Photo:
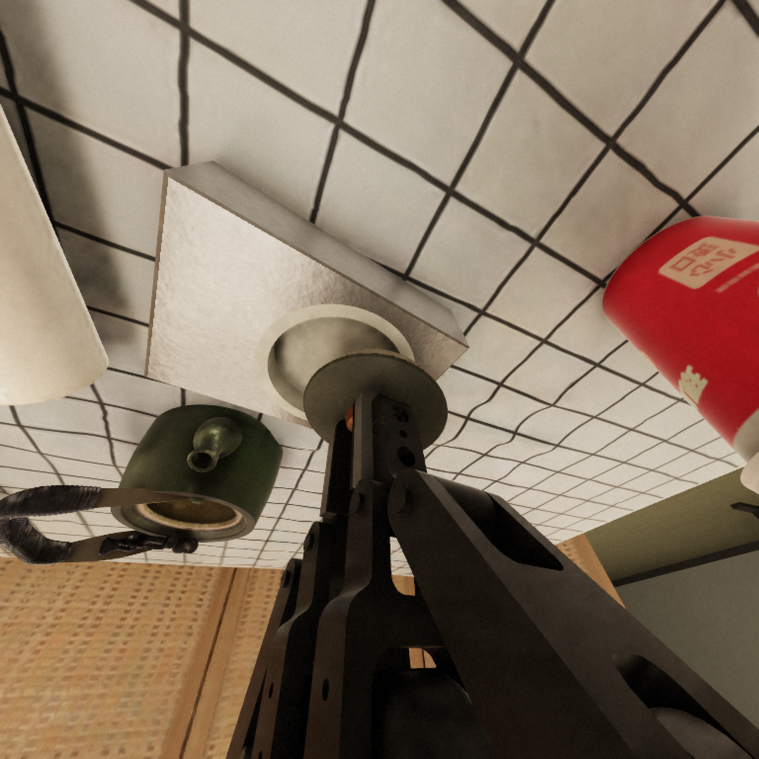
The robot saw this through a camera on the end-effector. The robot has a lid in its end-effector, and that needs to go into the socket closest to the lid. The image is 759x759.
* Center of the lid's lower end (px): (377, 396)
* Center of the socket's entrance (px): (337, 376)
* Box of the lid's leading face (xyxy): [321, 347, 434, 434]
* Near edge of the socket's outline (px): (334, 316)
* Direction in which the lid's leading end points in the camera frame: [0.10, -0.61, 0.79]
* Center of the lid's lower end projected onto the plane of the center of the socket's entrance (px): (376, 383)
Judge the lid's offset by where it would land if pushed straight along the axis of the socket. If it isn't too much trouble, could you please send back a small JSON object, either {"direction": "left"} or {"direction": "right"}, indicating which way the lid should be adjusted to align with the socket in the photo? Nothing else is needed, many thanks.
{"direction": "left"}
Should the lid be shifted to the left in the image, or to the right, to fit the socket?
It should be shifted to the left.
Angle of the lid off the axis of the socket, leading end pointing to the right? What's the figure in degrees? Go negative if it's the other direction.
+9
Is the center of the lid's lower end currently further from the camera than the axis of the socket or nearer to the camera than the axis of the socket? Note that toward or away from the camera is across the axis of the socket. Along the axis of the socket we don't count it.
Further
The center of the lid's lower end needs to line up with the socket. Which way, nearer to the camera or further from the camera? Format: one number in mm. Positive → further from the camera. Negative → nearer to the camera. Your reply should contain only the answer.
-4
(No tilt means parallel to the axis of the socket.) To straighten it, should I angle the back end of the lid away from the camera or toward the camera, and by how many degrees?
Away from the camera, 4 degrees
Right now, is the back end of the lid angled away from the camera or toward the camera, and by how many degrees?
Toward the camera, 4 degrees
